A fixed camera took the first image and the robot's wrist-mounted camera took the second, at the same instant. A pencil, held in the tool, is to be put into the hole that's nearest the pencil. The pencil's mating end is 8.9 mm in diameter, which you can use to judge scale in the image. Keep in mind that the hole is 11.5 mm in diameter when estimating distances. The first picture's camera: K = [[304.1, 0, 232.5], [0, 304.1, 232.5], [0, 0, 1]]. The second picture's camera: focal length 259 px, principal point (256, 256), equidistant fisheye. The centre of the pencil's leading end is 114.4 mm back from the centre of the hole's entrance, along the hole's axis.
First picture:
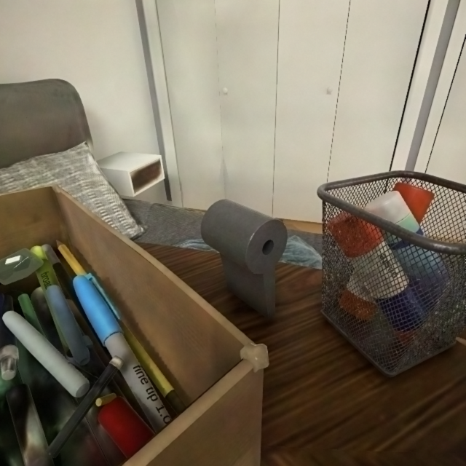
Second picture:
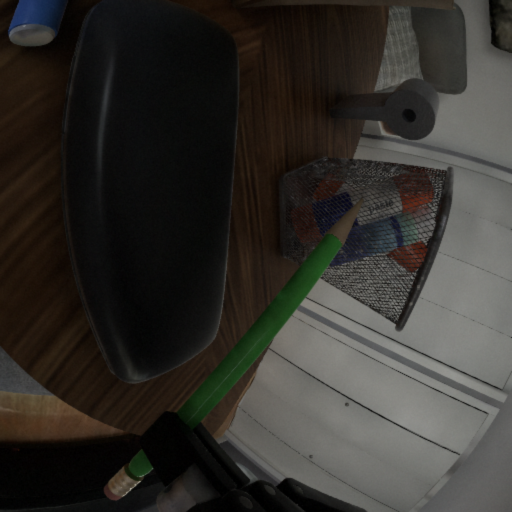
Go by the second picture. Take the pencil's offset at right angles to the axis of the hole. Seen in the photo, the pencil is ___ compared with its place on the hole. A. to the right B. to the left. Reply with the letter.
A

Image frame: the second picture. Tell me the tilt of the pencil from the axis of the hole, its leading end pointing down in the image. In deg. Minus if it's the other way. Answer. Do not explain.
-12

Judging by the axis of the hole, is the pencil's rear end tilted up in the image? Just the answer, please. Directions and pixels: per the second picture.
No

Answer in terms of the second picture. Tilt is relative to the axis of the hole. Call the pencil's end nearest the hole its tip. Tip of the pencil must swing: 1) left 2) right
1

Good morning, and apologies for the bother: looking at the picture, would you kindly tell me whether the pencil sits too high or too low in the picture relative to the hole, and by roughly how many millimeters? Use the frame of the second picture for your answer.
Too low, by 2.5 mm
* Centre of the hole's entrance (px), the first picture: (268, 247)
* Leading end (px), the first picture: (455, 337)
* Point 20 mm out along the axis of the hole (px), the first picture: (289, 258)
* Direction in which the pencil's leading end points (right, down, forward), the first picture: [-0.77, -0.38, 0.51]
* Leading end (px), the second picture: (362, 199)
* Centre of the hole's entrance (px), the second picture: (408, 115)
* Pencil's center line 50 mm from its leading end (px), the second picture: (297, 288)
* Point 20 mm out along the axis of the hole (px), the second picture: (404, 123)
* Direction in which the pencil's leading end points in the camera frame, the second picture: [0.63, -0.75, 0.20]
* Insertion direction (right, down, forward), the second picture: [0.60, -0.69, 0.41]
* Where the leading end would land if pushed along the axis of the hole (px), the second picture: (409, 119)
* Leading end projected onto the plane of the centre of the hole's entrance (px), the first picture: (270, 245)

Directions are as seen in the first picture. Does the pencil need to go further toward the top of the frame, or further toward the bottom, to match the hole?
Further toward the bottom
